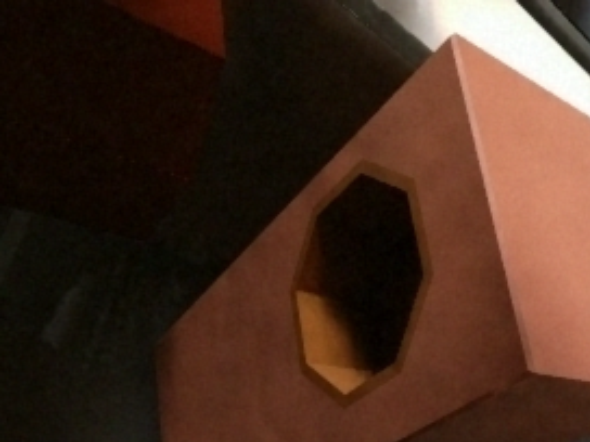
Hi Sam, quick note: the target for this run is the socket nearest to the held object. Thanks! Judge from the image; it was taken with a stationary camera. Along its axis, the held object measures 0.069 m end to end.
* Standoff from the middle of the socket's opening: 30 mm
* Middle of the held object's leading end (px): (167, 102)
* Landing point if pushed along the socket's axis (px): (390, 185)
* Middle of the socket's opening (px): (353, 283)
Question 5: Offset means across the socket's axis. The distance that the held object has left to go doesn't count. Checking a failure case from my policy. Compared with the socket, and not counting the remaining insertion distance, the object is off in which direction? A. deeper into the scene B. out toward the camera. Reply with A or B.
B
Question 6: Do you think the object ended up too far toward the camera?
Yes
